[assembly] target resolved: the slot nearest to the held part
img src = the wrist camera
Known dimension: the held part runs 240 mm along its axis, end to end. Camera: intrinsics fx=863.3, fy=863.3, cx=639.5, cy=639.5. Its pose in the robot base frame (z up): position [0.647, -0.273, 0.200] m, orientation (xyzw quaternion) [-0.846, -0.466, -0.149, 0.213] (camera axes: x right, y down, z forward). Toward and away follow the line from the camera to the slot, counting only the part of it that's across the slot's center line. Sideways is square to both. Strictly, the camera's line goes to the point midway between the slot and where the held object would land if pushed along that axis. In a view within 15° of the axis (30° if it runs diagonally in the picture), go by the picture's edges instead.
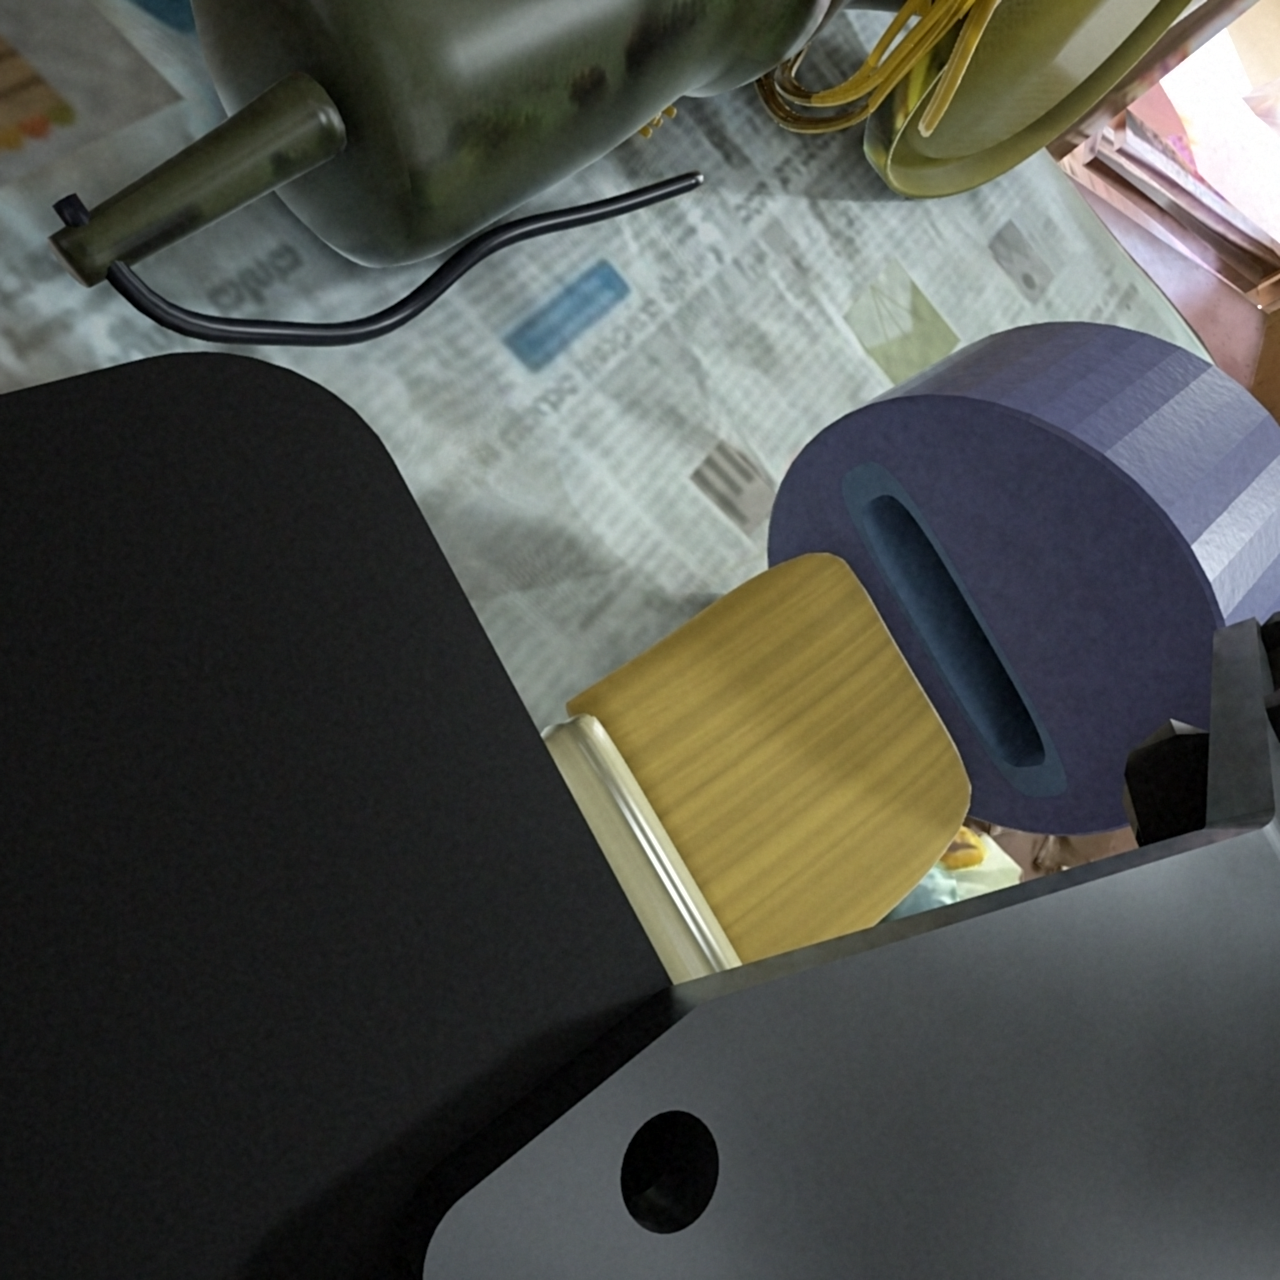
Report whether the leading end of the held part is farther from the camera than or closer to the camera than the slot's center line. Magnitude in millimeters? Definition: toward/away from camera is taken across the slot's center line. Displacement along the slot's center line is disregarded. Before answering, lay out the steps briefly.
Leading end at (909, 670), slot at (952, 634)
Gap along the axis ≈ 14.3 mm
Pushed straight in, it lands at (951, 633)
Its miss has a component of 0.4 px farther from the camera
Scale that way ≈ 3.86 px/mm
Offset = 0.4 / 3.86 = 0.1 mm
So: 0.1 mm farther

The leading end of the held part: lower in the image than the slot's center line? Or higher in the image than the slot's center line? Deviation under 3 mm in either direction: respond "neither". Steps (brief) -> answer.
Leading end at (909, 670), slot at (952, 634)
Gap along the axis ≈ 14.3 mm
Pushed straight in, it lands at (951, 633)
Its miss has a component of 0.8 px up in the image
Scale that way ≈ 5.33 px/mm
Offset = 0.8 / 5.33 = 0.2 mm
So: neither

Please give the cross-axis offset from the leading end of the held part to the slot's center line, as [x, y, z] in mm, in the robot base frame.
[0.1, 0.0, 0.1]

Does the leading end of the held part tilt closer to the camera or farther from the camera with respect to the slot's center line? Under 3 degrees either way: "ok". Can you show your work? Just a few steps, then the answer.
If it were straight, the held part would be seen about 47° from end-on
It's seen about 51° from end-on
Its back end leans 51 - 47 = 4° farther from the camera, so its leading end points closer to the camera
So: Closer

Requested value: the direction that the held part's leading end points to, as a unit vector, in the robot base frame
[0.03, 1.00, 0.08]

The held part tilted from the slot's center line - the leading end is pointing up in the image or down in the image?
Down

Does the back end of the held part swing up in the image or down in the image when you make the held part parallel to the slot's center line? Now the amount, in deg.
3 degrees down
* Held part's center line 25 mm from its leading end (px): (816, 739)
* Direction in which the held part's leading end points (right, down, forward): [0.77, -0.46, 0.43]
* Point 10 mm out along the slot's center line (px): (923, 659)
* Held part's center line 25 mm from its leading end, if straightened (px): (825, 742)
